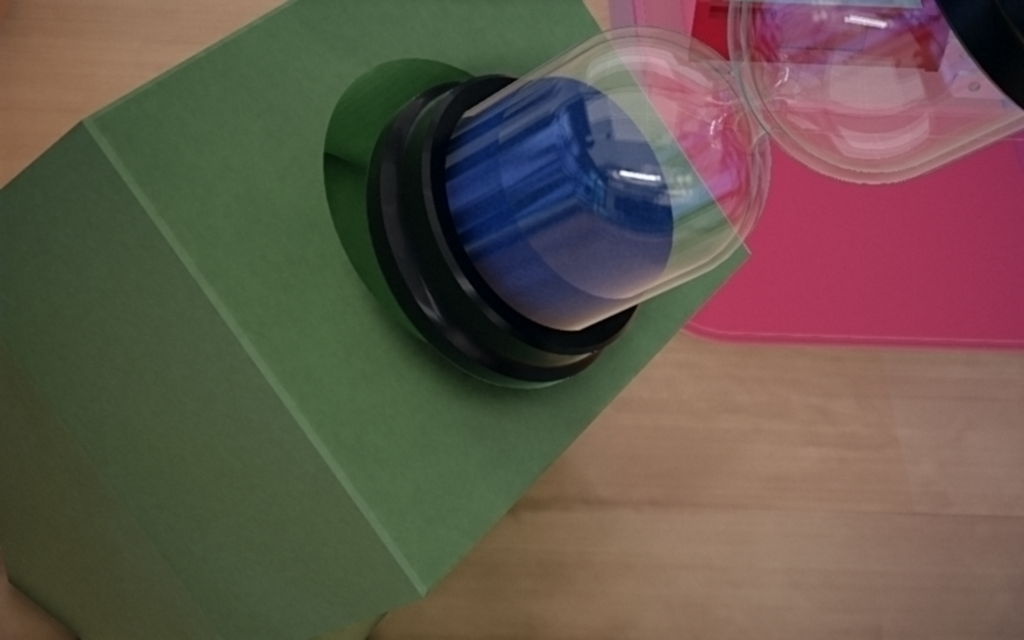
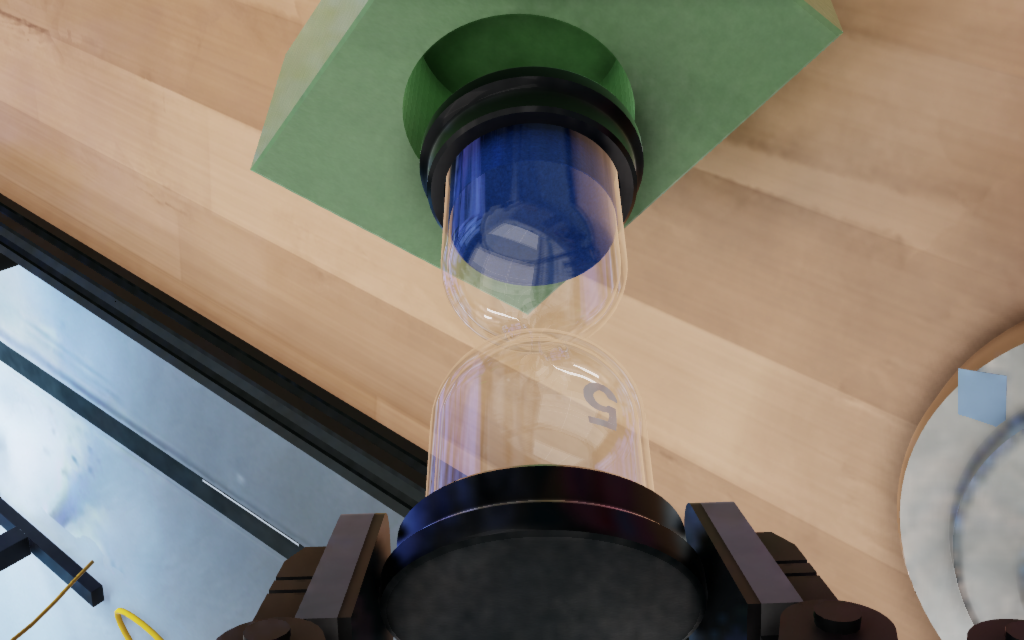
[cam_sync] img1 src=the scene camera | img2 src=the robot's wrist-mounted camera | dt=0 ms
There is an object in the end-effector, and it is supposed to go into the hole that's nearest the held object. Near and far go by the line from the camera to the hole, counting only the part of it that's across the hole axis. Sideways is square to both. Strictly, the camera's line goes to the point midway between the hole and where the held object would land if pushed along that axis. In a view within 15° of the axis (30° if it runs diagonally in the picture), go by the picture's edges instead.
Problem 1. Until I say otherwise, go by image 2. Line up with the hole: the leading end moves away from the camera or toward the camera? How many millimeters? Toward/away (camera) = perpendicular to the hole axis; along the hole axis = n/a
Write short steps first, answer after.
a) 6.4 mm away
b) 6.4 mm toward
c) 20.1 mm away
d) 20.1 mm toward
Image 2: leading end at (531, 158), hole at (518, 118)
Image 1: leading end at (490, 238), hole at (458, 207)
Let g be the gap along the axis, d the offset away from image 2's camera, and s the offset to the right in image 2
s ≈ 2.7 mm
In image 2 it looks 8.2 mm out along the axis: 0.59 g + 0.81 d - 0.01 s = 8.2
In image 1 it looks 1.6 mm out along the axis: 0.72 g - 0.52 d + 0.47 s = 1.6
Solving: g = 5.1 mm, d = 6.4 mm
Final answer: b

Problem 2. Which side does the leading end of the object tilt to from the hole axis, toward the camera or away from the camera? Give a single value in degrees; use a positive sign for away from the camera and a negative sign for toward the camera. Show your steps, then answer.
If it were straight, the object would be seen about 38° from end-on
It's seen about 38° from end-on
Its tail end leans 38 - 38 = 0°
Final answer: 0

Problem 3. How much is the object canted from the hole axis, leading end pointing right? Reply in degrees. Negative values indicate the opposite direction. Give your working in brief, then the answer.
Leading end at (531, 158)
50 mm back along its center line: (535, 339)
If it were straight, that would be at (530, 337)
The difference has a component of 5.2 px right
At about 5.73 px/mm, that's 5.2 / 5.73 = 0.9 mm
Its tail end leans asin(0.9 / 50) = 1° that way, so its leading end points left
Final answer: -1

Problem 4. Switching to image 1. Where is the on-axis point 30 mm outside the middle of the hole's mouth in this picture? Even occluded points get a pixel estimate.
(593, 126)

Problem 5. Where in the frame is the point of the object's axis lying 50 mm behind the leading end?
(745, 103)

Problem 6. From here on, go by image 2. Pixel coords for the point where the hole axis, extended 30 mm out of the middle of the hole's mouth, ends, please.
(516, 214)

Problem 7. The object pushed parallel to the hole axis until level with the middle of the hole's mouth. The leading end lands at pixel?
(531, 143)

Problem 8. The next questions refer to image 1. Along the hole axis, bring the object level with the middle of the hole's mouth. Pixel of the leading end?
(468, 251)
